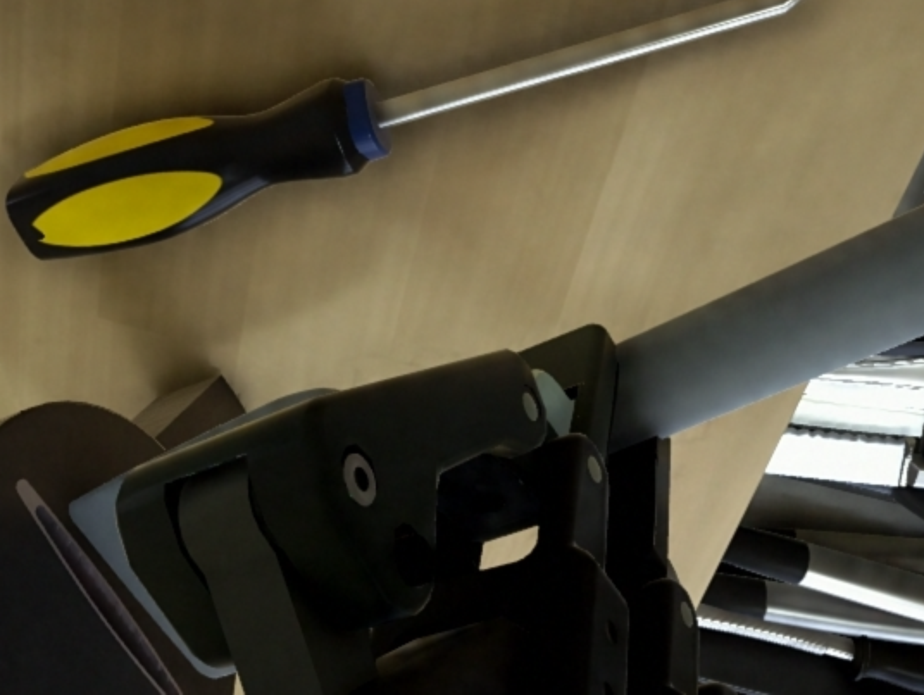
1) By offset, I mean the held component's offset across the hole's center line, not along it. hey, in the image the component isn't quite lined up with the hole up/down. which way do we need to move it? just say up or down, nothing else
down

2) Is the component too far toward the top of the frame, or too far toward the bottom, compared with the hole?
Too far toward the top

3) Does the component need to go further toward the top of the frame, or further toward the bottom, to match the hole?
Further toward the bottom

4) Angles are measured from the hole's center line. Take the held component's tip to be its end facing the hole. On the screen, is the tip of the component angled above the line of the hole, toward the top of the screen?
No

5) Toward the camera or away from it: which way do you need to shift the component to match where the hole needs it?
Toward
